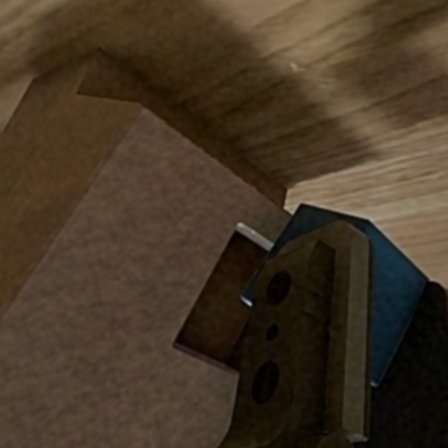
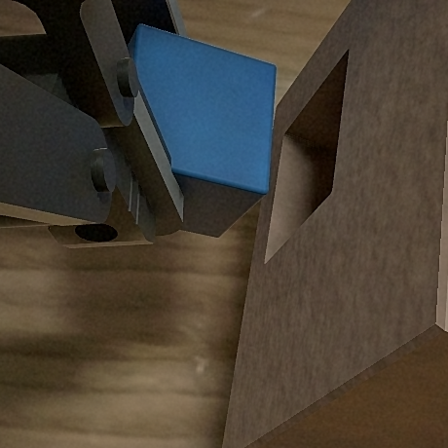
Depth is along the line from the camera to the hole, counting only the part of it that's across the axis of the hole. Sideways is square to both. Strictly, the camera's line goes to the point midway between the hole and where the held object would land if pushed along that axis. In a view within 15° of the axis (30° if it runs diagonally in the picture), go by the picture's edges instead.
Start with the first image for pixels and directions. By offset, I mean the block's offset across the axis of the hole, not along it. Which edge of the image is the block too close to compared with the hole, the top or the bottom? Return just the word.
top
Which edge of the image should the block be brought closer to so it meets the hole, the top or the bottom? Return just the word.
bottom
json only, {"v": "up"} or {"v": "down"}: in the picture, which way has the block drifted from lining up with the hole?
{"v": "up"}
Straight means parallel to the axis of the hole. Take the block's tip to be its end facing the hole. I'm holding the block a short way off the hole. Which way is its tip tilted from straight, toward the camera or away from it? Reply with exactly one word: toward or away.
away
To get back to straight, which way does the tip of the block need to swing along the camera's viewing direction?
Toward the camera
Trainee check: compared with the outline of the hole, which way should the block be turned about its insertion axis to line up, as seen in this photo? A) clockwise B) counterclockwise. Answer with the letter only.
B
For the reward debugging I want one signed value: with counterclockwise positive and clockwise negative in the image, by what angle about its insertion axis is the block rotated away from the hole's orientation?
-6°
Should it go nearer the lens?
Yes
